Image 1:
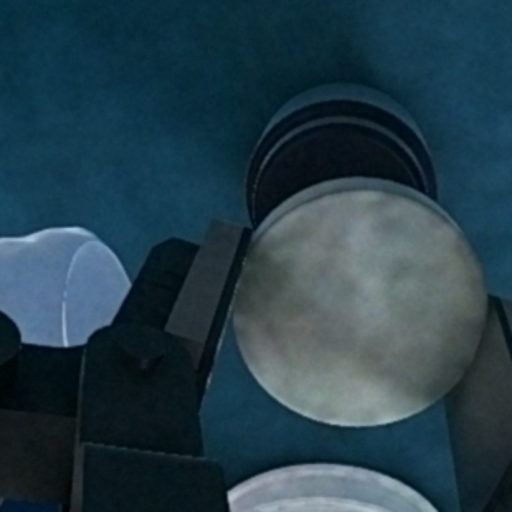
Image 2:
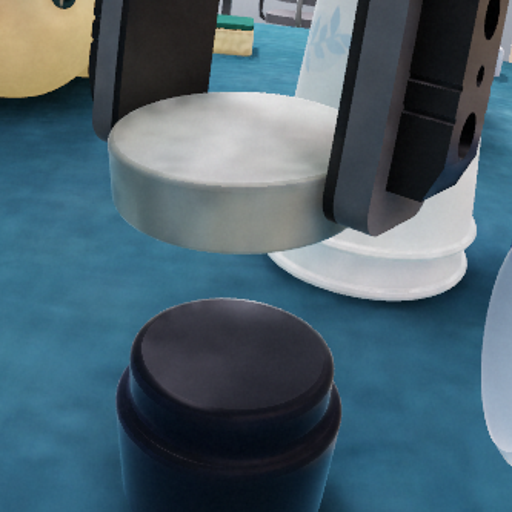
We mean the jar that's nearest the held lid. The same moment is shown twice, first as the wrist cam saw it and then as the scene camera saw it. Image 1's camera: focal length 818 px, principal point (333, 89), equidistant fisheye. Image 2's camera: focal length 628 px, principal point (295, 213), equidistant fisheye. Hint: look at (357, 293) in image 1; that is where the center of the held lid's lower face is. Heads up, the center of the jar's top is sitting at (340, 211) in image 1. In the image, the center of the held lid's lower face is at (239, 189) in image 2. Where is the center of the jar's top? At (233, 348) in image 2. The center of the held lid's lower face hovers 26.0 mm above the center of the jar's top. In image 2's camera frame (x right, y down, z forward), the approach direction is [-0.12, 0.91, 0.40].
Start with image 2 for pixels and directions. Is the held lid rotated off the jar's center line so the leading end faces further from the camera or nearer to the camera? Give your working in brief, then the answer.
If it were straight, the held lid would be seen about 68° from end-on
It's seen about 64° from end-on
Its rear end leans 68 - 64 = 4° nearer to the camera, so its leading end points further from the camera
So: Further
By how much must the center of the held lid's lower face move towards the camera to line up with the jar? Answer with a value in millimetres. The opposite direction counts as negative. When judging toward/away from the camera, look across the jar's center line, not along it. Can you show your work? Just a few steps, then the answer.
Image 2: leading end at (239, 189), jar at (233, 348)
Image 1: leading end at (357, 293), jar at (340, 211)
Let g be the gap along the axis, d the offset away from image 2's camera, and s the offset to the right in image 2
s ≈ -1.2 mm
In image 2 it looks 24.8 mm out along the axis: 0.8 g + 0.6 d = 24.8
In image 1 it looks 13.6 mm out along the axis: 0.32 g + 0.88 d + 0.34 s = 13.6
Solving: g = 26.2 mm, d = 6.4 mm
So: +6.4
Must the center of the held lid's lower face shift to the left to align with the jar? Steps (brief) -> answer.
Leading end at (239, 189), jar at (233, 348)
Gap along the axis ≈ 26.0 mm
Pushed straight on, it lands at (227, 326)
Its miss has a component of 7.1 px to the left
Scale that way ≈ 5.81 px/mm
Offset = 7.1 / 5.81 = 1.2 mm
So: No
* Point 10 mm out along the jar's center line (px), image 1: (339, 229)
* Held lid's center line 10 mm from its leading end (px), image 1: (361, 314)
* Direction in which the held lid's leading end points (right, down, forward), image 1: [-0.02, -0.09, 1.00]
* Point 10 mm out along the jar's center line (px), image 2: (237, 298)
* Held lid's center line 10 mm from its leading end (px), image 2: (240, 130)
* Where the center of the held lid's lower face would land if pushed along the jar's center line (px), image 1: (357, 239)
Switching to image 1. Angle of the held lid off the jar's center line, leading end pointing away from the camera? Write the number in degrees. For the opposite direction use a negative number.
+5
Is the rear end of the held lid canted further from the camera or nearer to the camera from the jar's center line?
Nearer
